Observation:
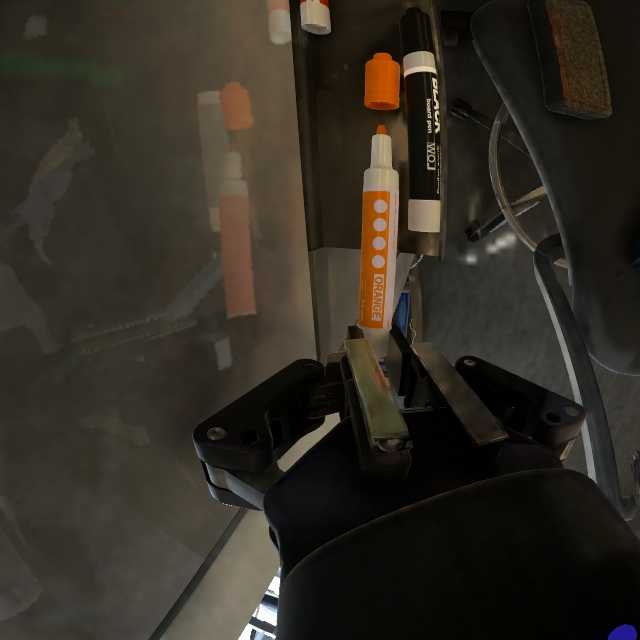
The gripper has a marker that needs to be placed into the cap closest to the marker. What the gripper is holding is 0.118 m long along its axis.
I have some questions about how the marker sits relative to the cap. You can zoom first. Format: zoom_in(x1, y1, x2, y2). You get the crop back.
zoom_in(310, 50, 430, 170)
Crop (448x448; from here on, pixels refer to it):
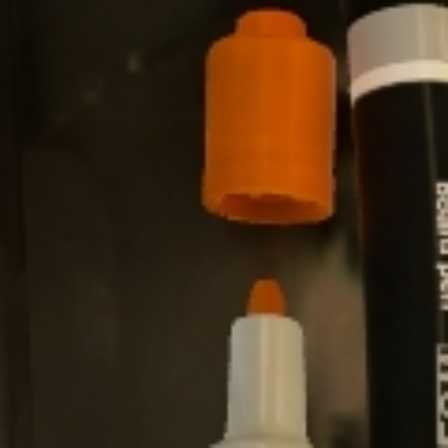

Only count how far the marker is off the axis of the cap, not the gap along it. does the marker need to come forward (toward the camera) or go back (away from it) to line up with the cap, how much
back, 7.0 mm

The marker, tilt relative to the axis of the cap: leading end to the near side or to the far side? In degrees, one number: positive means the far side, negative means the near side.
+10

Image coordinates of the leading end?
(266, 281)

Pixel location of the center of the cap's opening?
(267, 209)

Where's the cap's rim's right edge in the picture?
(318, 213)

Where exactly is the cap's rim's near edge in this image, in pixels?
(267, 196)

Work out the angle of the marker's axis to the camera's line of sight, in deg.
68°

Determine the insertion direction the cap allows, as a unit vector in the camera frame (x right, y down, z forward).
[0.03, -0.91, -0.42]

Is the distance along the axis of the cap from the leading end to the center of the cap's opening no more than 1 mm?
No

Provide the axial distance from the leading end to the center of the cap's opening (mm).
12.4 mm

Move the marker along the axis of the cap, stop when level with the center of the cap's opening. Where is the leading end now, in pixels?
(269, 196)

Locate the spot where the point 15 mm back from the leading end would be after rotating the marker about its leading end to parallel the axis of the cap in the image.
(262, 388)
